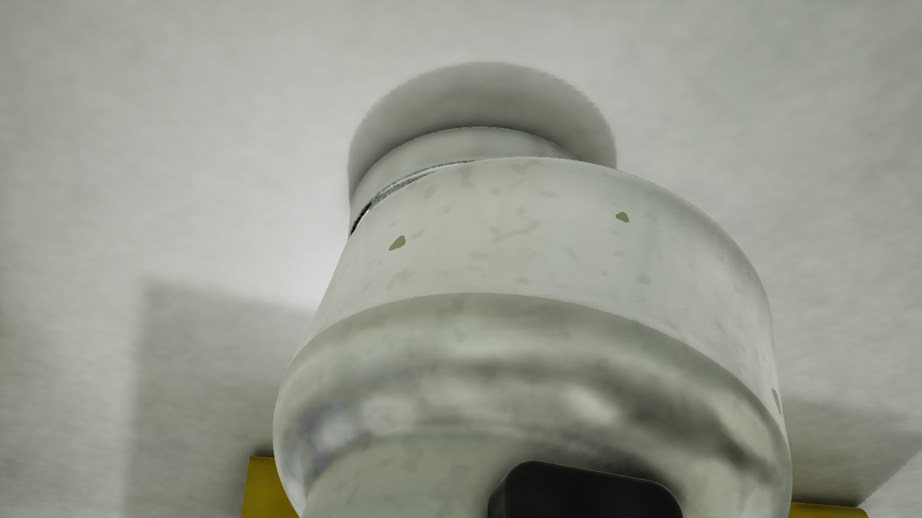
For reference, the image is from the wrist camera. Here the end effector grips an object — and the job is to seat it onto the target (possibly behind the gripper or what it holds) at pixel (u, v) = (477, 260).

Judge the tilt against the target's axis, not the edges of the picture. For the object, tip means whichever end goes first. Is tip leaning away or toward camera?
away

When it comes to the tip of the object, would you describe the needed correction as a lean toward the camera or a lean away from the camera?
Toward

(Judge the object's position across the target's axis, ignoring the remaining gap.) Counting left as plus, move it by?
14 mm

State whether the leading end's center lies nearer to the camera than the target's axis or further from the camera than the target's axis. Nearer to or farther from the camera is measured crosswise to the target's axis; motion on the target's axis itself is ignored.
nearer
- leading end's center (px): (546, 316)
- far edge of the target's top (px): (484, 335)
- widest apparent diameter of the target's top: 260 px
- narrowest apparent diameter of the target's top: 168 px
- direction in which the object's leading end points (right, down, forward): [0.19, -0.69, 0.70]
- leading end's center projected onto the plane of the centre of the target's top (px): (532, 163)
